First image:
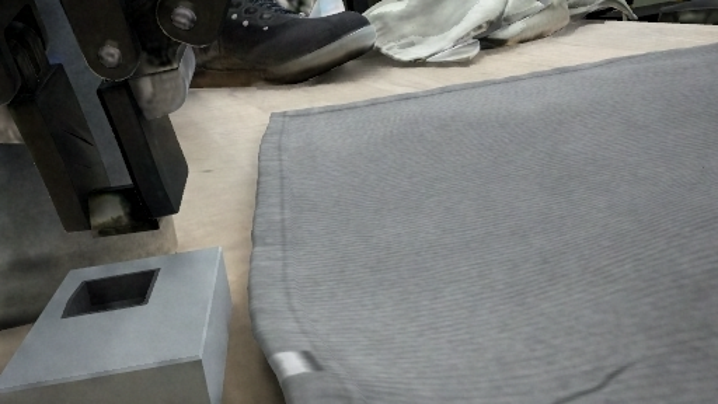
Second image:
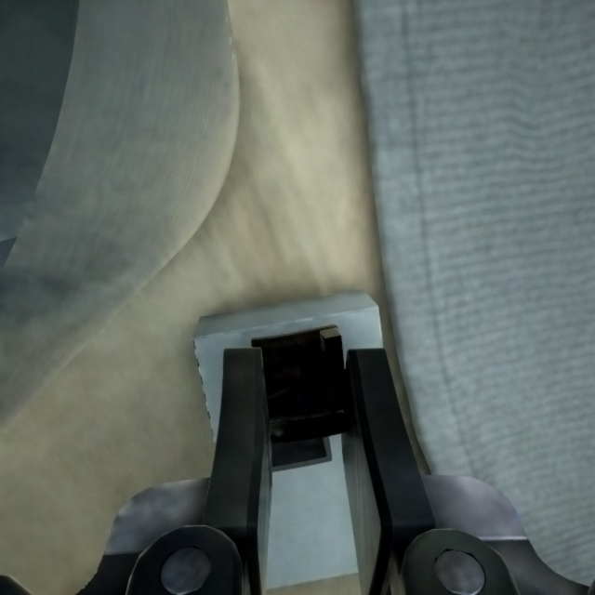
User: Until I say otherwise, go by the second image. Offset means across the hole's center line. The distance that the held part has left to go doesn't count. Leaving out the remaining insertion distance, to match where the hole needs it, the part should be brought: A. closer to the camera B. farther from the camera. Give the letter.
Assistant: B
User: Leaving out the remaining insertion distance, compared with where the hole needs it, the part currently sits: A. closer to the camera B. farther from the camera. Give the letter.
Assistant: A
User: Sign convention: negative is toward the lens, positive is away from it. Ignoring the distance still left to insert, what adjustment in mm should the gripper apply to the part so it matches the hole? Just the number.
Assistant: 15
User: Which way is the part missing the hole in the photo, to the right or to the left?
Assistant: It's missing it to the right.
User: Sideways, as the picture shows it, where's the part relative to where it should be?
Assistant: Too far right
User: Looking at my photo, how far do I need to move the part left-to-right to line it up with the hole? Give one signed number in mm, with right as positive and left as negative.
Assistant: -5 mm
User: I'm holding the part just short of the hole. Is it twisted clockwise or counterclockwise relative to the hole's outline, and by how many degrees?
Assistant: Clockwise, 2 degrees.
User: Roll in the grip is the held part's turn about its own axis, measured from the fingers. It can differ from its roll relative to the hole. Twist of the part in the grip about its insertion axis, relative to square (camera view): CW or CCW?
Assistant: CCW
